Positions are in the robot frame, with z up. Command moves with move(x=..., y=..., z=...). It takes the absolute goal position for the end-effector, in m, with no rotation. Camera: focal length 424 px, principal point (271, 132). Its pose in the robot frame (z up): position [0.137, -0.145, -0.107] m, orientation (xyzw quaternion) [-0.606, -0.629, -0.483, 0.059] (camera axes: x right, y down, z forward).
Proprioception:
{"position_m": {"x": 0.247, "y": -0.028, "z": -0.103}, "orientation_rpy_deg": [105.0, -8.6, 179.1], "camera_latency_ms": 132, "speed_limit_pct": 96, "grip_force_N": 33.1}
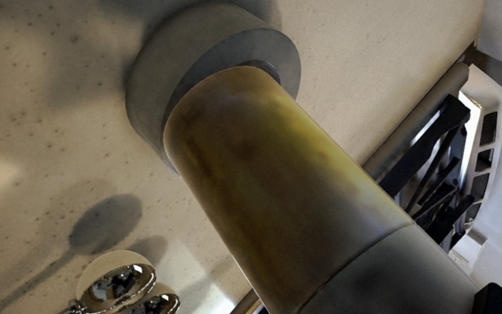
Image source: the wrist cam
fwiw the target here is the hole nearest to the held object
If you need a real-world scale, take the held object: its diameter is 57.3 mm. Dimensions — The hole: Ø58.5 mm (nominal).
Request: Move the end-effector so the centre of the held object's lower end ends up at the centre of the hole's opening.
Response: move(x=0.257, y=-0.003, z=-0.118)
